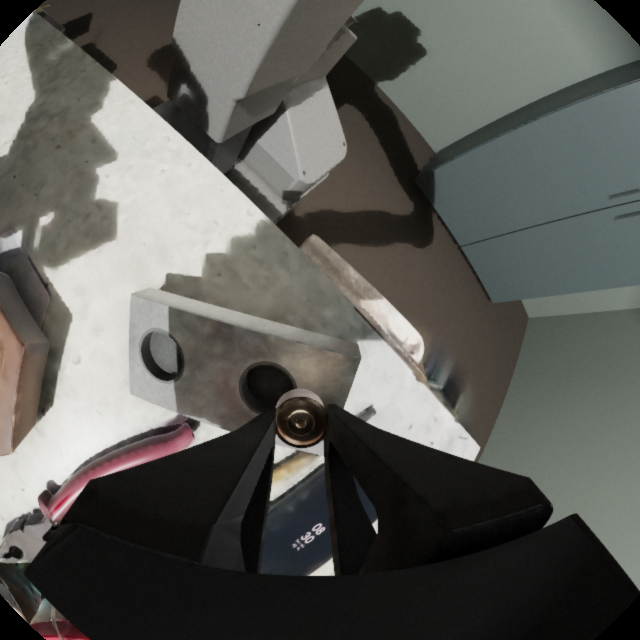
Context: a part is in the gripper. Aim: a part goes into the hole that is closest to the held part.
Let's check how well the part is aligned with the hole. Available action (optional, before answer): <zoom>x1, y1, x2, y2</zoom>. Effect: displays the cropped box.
<zoom>230, 240, 450, 460</zoom>
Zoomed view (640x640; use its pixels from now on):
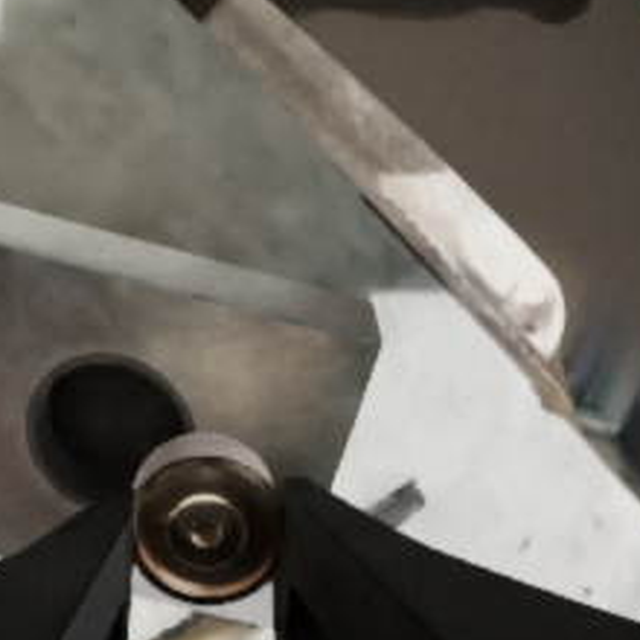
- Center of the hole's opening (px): [109, 438]
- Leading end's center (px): [203, 503]
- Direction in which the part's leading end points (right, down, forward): [-0.06, -0.08, 1.00]
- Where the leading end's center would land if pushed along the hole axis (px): [214, 445]
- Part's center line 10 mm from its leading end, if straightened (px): [196, 548]

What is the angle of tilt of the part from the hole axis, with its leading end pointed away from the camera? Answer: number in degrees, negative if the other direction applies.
12

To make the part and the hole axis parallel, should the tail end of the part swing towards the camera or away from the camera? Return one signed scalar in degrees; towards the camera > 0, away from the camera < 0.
-12
